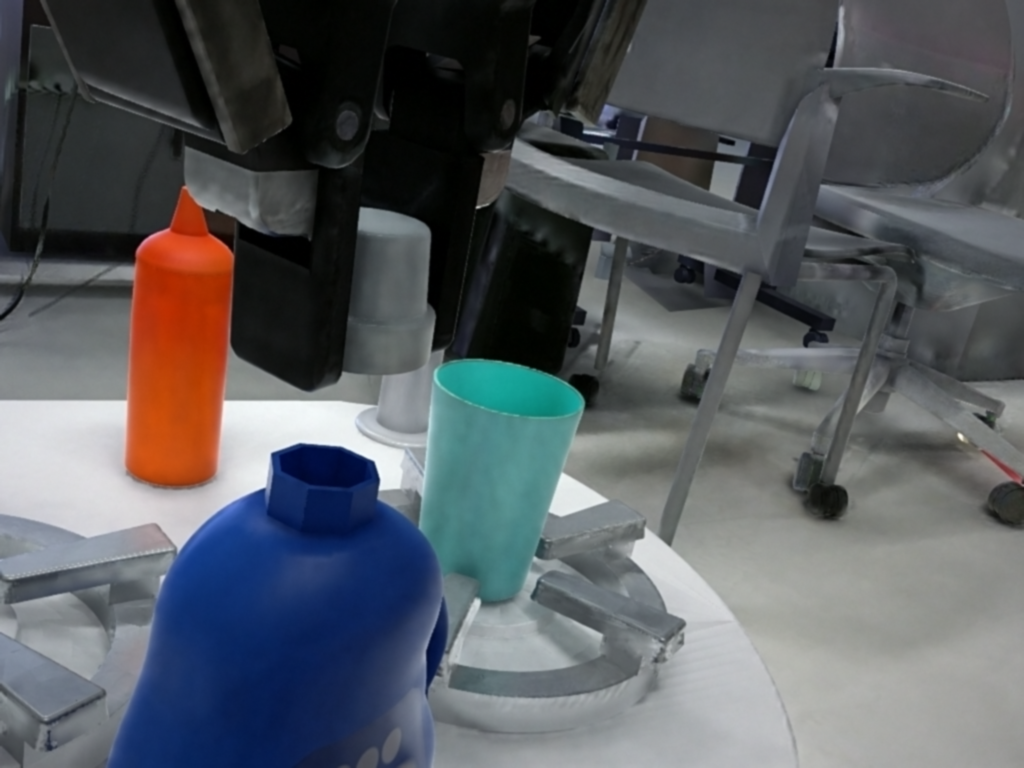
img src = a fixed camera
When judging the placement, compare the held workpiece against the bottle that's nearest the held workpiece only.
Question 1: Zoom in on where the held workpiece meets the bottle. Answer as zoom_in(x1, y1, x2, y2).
zoom_in(20, 130, 480, 590)
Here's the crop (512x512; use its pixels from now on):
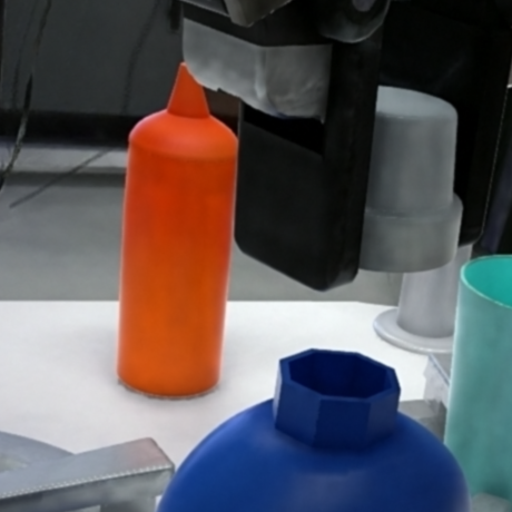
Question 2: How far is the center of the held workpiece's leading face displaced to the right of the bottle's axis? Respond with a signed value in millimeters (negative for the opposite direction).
2.6
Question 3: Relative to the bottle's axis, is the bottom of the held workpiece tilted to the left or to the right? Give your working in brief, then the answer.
Bottom at (377, 245)
20 mm back along its center line: (393, 123)
If it were straight, that would be at (397, 123)
The difference has a component of 4.2 px to the left
At about 6.59 px/mm, that's 4.2 / 6.59 = 0.6 mm
Its tail end leans asin(0.6 / 20) = 2° that way, so its bottom points to the right
=> Right
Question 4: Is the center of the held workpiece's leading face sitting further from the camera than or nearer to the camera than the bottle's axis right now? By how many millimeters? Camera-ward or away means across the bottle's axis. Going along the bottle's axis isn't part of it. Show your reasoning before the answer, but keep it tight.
Bottom at (377, 245), bottle at (339, 374)
Gap along the axis ≈ 19.1 mm
Pushed straight on, it lands at (359, 354)
Its miss has a component of 22.6 px further from the camera
Scale that way ≈ 2.6 px/mm
Offset = 22.6 / 2.6 = 8.7 mm
=> 8.7 mm further
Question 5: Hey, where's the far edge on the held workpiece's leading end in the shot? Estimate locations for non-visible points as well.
(380, 221)
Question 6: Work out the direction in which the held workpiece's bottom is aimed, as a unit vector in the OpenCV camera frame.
[-0.17, 0.93, 0.34]
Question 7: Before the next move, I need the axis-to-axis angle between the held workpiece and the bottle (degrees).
2
